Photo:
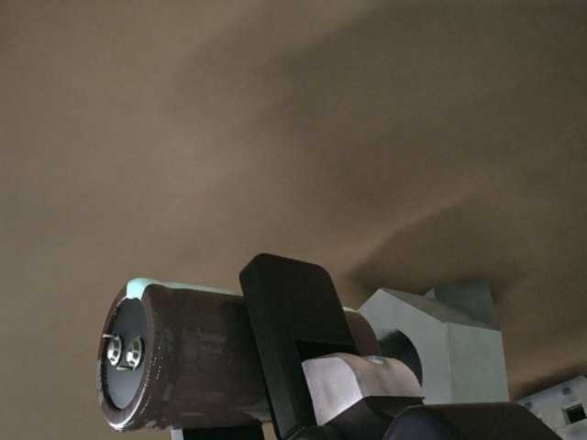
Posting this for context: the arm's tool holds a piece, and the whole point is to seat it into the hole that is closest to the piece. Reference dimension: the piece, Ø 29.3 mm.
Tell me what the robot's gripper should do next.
Move the piece 2.7 mm toward the bottom of the picture and 13.2 mm away from the viewer. Then push it straight in.
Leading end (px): (341, 362)
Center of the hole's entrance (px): (383, 374)
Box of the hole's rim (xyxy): [349, 326, 422, 425]
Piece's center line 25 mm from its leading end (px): (267, 358)
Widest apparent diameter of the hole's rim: 99 px
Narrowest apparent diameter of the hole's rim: 72 px
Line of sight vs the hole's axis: 41 deg
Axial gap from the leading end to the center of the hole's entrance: 32.4 mm
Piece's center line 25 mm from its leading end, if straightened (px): (266, 356)
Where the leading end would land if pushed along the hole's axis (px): (416, 367)
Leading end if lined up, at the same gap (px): (308, 369)
